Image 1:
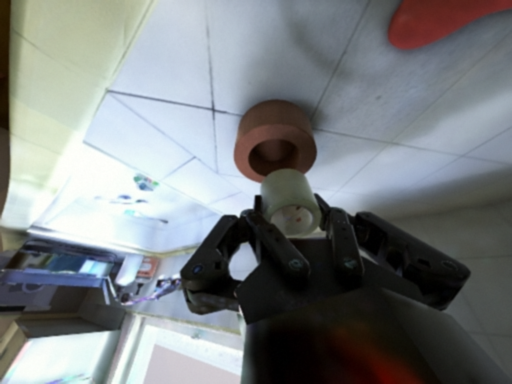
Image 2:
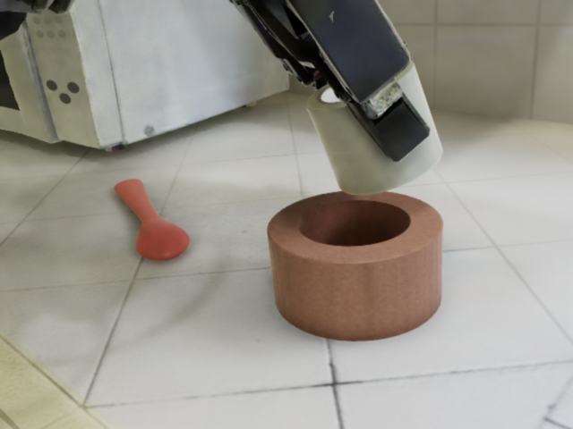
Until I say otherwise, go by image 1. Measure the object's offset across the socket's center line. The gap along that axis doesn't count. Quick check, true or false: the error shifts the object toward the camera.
False
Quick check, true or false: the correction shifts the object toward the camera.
True
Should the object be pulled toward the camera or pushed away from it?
pulled
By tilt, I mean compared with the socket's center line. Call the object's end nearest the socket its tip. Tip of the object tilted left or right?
Left
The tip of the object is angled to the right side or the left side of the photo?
It is angled to the left side.
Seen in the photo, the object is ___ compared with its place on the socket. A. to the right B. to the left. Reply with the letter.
A
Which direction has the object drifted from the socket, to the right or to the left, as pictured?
It has drifted to the right.
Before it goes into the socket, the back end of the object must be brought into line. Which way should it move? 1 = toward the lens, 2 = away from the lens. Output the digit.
2
